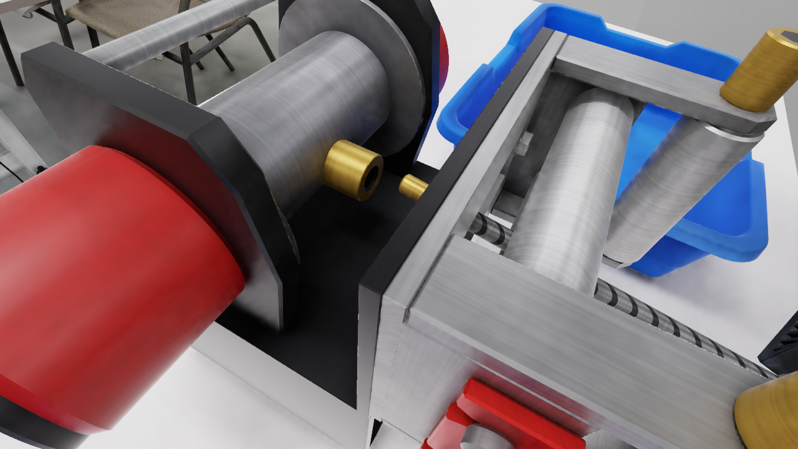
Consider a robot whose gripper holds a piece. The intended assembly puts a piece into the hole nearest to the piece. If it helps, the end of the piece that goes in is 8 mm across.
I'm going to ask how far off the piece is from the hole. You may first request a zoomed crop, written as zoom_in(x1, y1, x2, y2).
zoom_in(340, 130, 440, 230)
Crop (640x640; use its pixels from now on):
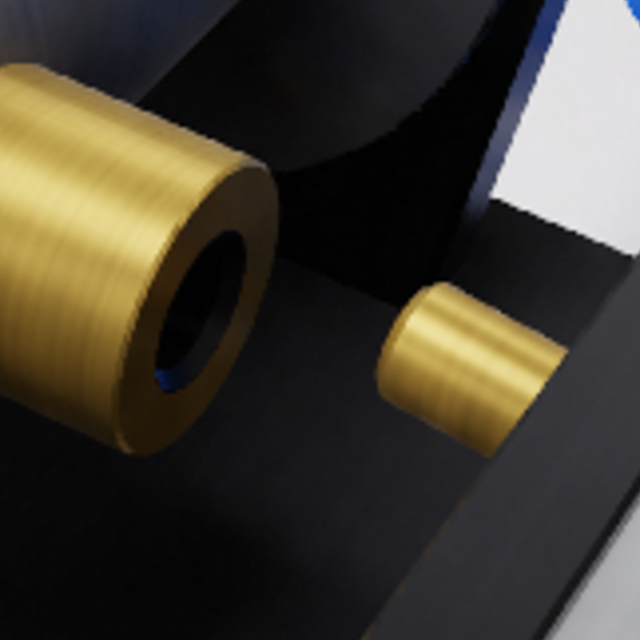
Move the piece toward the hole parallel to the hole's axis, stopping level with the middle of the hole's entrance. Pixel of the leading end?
(226, 254)
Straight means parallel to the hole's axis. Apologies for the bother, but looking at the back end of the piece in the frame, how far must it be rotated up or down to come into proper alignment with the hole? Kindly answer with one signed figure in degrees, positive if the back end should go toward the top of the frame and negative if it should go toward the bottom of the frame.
+4°
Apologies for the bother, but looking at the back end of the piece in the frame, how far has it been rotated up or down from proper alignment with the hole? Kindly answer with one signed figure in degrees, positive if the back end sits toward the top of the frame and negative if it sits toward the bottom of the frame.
-4°
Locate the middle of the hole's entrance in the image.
(200, 311)
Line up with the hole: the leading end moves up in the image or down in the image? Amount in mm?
down, 4 mm
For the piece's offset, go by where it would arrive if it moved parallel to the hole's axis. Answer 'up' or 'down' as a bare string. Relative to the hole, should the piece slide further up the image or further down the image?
down
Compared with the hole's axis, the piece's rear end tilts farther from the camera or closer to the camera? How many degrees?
farther, 2°
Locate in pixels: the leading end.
(403, 334)
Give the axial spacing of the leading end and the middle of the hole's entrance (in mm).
13 mm
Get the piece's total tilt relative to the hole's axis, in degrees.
5°
